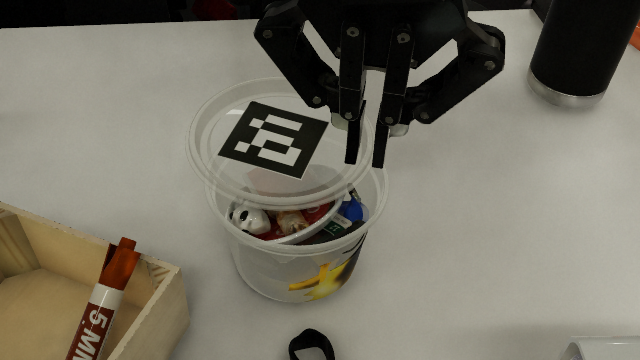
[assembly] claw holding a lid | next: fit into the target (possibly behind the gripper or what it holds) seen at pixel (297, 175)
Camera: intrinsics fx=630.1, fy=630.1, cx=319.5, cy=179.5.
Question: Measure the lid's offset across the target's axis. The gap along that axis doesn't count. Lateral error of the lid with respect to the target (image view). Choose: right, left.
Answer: Left
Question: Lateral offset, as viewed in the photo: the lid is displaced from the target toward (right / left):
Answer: Left
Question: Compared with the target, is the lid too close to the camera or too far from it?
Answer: Too far
